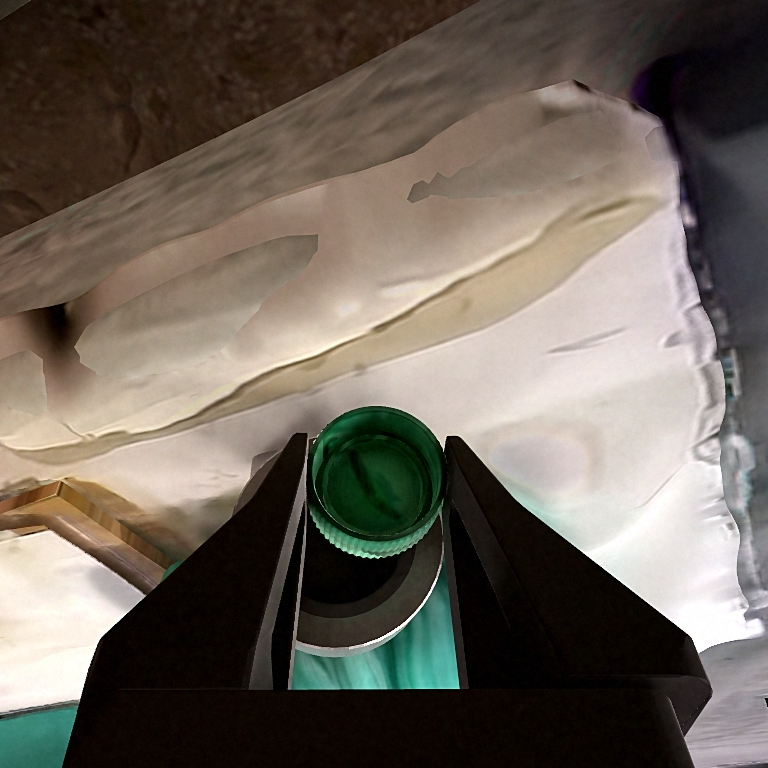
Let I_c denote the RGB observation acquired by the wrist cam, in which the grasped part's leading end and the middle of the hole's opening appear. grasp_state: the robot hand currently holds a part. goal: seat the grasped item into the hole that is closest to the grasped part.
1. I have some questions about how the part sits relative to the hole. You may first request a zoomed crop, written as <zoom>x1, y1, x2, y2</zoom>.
<zoom>220, 380, 520, 680</zoom>
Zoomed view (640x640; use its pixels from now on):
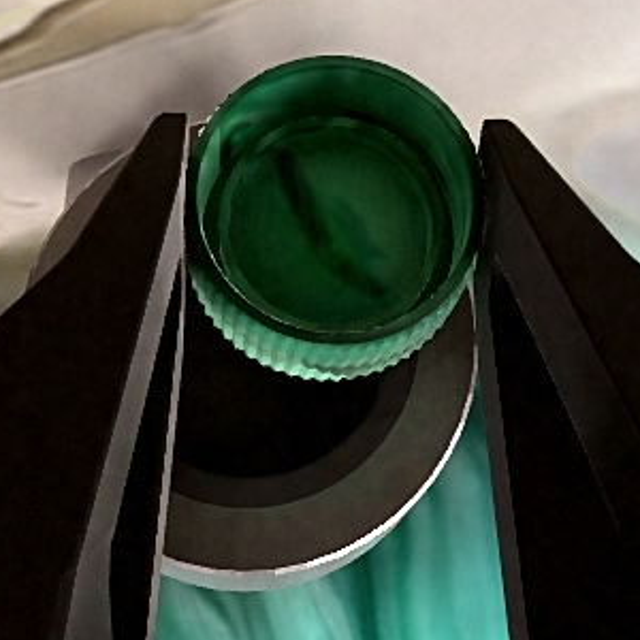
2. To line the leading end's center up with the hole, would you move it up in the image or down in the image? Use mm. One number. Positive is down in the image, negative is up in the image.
7.4
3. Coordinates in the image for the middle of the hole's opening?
(250, 330)
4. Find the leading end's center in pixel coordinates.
(327, 239)
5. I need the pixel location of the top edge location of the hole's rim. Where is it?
(254, 194)
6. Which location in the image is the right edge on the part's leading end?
(468, 242)
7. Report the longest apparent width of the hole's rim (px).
285 px
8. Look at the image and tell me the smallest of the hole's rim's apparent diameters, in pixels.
279 px
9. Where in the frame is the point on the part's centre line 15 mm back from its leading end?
(335, 199)
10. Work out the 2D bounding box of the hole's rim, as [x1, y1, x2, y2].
[108, 195, 390, 476]
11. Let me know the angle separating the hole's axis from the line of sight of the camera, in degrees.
12.3 degrees
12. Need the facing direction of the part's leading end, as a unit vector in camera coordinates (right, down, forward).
[-0.07, 0.41, 0.91]
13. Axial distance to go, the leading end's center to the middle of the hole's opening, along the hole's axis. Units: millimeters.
Hard to tell from nearly end-on: about 0 to 18 mm. A look from the side would settle it.
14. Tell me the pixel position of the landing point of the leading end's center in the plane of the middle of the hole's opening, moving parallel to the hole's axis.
(321, 270)
